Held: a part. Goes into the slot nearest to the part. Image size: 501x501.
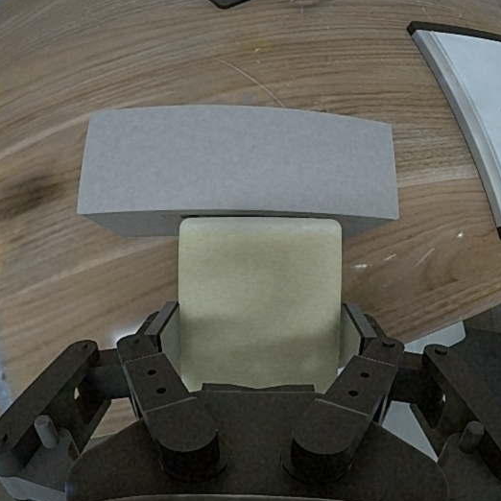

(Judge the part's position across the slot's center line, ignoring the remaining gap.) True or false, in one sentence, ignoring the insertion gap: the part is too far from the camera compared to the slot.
False, it is not too far from the camera.
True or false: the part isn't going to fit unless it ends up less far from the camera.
False
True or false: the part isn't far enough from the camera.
True
